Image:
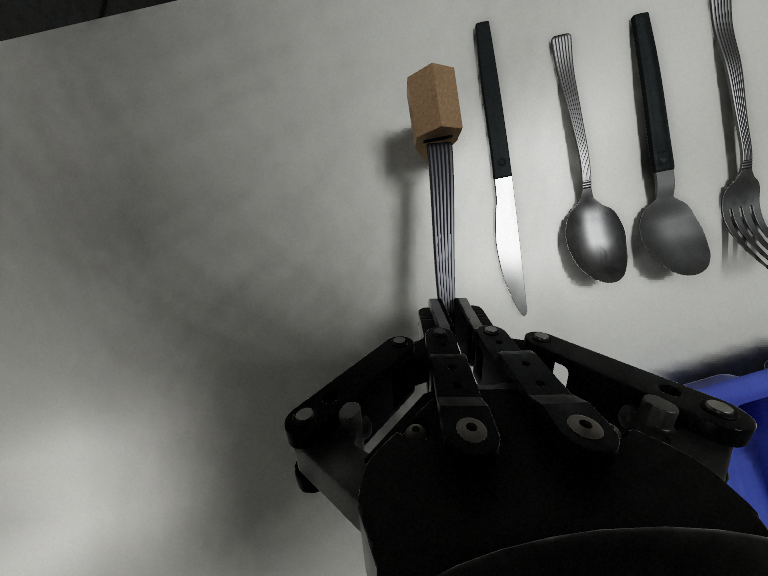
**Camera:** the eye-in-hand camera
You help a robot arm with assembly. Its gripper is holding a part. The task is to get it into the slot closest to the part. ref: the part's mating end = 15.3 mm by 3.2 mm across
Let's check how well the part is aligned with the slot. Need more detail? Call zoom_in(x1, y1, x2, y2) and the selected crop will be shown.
zoom_in(360, 110, 490, 240)
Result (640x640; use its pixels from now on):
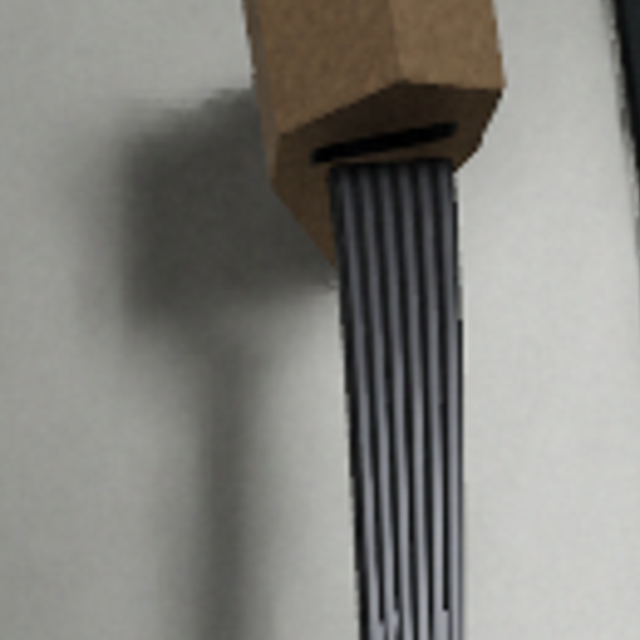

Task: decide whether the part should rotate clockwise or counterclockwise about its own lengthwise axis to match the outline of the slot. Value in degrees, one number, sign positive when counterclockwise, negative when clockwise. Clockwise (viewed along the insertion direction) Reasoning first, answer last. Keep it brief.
Across its leading end, its midline runs from (327, 164) to (452, 157)
Matched to the slot, that would run from (327, 164) to (452, 156)
So it's rolled about 1° clockwise
=> 1

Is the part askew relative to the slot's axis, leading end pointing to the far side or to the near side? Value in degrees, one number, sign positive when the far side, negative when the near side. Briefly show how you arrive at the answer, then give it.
If it were straight, the part would be seen about 68° from end-on
It's seen about 60° from end-on
Its tail end leans 68 - 60 = 8° to the near side, so its leading end points to the far side
=> 8
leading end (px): (389, 160)
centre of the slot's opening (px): (383, 143)
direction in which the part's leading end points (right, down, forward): [-0.03, -1.00, 0.06]
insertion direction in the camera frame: [-0.16, -0.99, -0.05]
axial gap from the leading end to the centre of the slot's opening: 2.4 mm
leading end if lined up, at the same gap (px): (386, 163)
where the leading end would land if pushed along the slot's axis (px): (386, 140)
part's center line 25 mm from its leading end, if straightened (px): (420, 365)
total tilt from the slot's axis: 10°
